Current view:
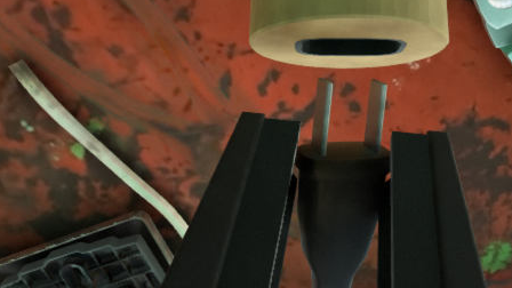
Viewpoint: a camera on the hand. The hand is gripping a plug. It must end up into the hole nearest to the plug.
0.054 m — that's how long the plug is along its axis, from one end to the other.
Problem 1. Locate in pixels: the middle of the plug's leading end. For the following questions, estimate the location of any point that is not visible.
[352, 80]
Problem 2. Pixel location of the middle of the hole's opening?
[350, 47]
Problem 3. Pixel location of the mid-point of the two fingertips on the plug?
[341, 166]
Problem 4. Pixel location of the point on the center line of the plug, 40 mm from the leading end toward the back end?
[334, 251]
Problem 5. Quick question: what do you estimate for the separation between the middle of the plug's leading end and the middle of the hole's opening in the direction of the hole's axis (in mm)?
9.7 mm
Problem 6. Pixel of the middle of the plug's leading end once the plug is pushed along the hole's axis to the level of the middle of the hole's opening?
[352, 38]
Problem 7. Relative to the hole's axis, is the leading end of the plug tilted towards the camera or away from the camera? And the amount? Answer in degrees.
Towards, 20 degrees
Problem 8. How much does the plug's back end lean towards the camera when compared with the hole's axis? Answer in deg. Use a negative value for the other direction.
-20
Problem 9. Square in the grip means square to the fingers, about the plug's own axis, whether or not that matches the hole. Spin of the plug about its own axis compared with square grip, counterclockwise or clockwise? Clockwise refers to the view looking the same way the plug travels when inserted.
Clockwise
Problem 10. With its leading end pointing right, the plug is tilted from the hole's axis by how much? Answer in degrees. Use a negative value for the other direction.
7
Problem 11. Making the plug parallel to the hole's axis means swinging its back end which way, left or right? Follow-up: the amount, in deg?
Right, 7 degrees
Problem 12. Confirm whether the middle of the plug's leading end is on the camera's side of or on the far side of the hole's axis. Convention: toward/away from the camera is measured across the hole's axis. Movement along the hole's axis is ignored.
Camera's side
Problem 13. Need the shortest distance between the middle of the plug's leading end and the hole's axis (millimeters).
8.1 mm
